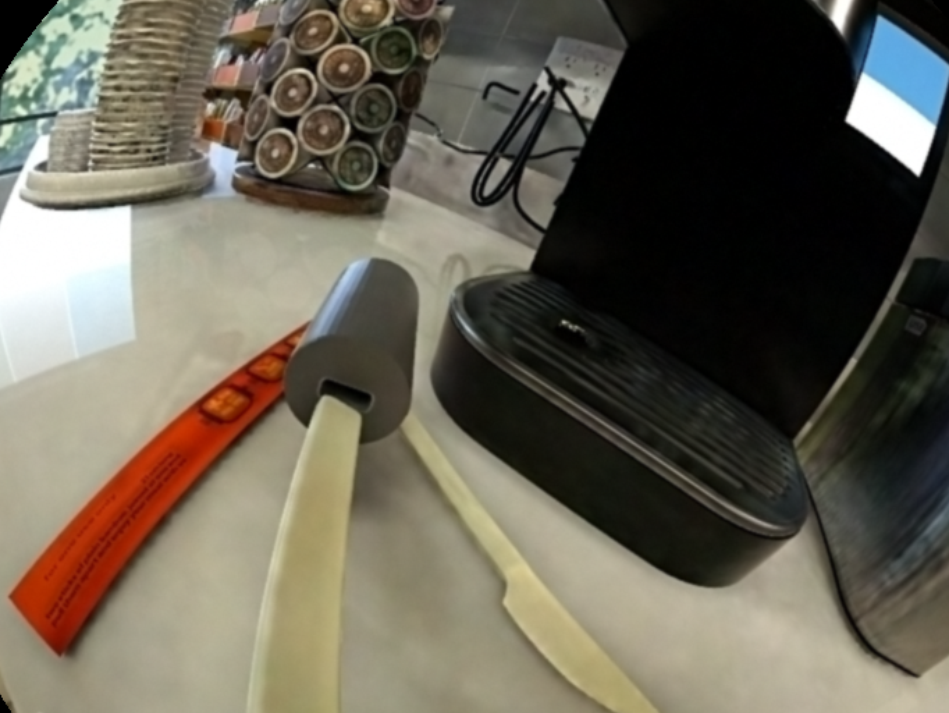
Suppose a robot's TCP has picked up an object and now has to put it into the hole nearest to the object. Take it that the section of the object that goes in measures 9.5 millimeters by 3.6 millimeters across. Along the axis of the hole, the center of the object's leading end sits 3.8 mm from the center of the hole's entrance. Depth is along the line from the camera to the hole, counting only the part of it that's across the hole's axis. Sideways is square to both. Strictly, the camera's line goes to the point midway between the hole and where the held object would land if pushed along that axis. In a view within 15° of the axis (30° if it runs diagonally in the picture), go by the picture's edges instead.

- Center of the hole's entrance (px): (345, 395)
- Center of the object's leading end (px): (340, 406)
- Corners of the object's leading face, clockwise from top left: (326, 388), (364, 411), (355, 423), (317, 401)
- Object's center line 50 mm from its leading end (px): (298, 657)
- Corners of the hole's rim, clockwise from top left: (323, 377), (374, 395), (366, 413), (317, 396)
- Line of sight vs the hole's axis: 38°
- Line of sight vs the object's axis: 34°
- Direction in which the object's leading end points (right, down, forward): [-0.18, -0.50, 0.85]
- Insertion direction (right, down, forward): [-0.13, -0.57, 0.81]
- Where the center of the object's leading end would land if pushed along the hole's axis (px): (344, 395)
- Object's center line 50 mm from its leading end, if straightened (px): (290, 667)

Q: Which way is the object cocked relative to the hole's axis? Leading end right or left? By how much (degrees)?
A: Left, 1°

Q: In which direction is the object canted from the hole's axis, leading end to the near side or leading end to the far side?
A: Far side

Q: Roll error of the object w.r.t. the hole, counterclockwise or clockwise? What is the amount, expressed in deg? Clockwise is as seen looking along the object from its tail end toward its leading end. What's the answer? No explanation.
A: Clockwise, 14°

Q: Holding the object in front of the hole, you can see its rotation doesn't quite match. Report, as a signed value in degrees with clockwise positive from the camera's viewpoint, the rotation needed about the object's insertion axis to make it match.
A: -14 degrees
